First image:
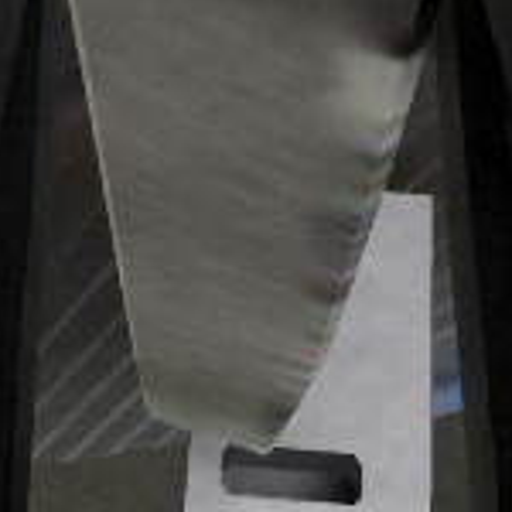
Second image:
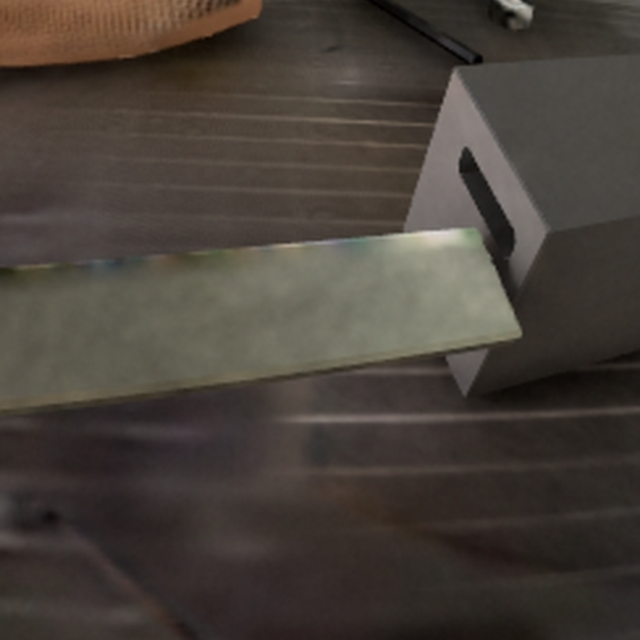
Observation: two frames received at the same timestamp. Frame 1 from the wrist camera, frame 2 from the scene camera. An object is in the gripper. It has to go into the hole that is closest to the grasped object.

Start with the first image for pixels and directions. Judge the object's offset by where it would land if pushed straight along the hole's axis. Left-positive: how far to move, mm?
-12.6 mm

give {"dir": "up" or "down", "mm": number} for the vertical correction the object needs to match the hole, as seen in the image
{"dir": "down", "mm": 7.0}

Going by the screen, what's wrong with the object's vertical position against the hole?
It's high

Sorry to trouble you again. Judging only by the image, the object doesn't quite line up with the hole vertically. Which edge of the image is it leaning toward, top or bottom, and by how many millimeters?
Top, 7.0 mm

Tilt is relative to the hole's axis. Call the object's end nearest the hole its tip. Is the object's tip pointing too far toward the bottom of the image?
No

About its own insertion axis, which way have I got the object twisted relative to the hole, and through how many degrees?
Clockwise, through 11.5 degrees.

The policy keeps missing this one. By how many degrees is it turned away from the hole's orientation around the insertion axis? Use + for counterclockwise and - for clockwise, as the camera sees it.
-11.5°
